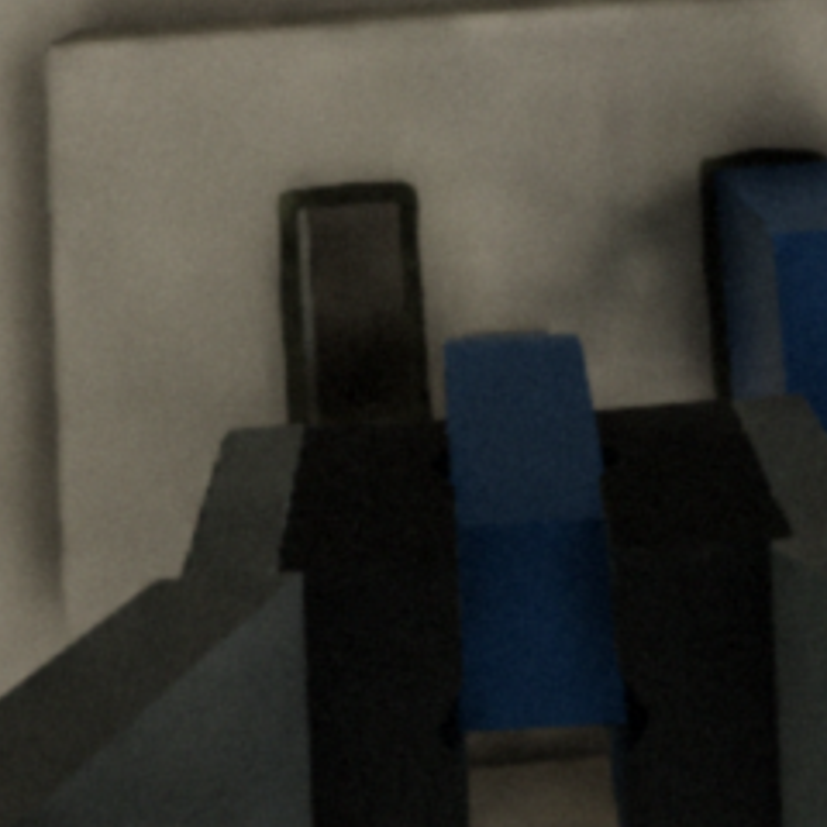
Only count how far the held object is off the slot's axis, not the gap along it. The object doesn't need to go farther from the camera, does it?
No, it doesn't.
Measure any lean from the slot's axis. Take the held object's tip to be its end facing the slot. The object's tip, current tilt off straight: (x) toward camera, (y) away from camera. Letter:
y
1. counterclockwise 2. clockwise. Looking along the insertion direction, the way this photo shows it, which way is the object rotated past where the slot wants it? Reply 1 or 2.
2
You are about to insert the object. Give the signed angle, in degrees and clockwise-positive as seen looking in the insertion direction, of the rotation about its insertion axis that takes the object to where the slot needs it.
-2°
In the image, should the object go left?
Yes
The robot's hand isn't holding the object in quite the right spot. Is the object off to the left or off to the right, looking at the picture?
It's off to the right.
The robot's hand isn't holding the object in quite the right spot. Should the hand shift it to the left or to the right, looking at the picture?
It should shift it to the left.
